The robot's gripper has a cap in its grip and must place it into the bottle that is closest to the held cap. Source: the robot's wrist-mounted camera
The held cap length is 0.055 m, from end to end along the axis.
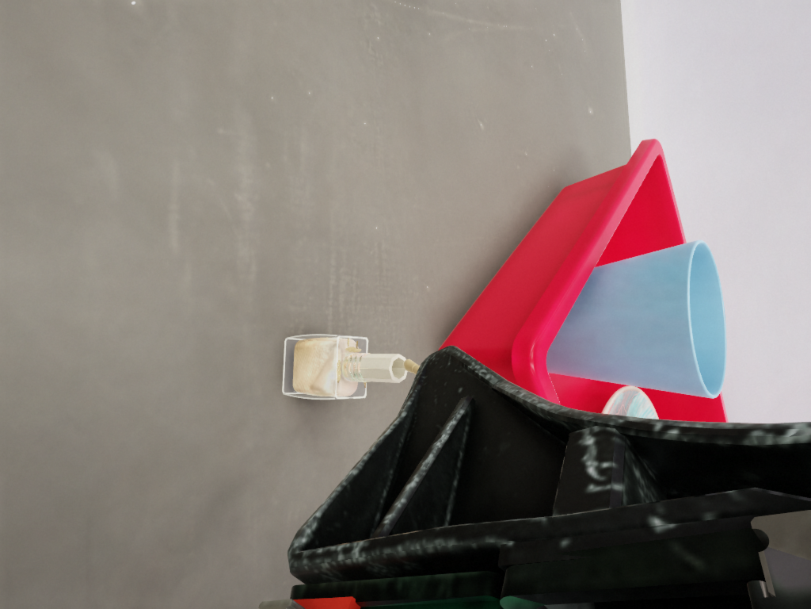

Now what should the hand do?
Swing the cap's rear end 12.5 deg toward the top of the picture and 23.6 deg further from the camera, pivoting on its leading end. Move the cap 2.0 mm toward the bottom of the picture. Then slide it straight in.
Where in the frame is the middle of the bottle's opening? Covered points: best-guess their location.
(398, 368)
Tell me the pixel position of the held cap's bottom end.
(405, 363)
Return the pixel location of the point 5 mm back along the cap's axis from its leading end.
(410, 366)
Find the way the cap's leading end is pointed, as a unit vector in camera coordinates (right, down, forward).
[-0.41, -0.12, 0.91]
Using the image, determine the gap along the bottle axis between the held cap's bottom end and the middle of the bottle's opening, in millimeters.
3.2 mm
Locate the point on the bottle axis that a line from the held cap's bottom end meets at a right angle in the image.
(404, 368)
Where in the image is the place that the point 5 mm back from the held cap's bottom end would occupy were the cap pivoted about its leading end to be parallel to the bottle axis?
(415, 363)
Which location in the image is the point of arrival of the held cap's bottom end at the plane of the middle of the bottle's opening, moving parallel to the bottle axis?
(399, 363)
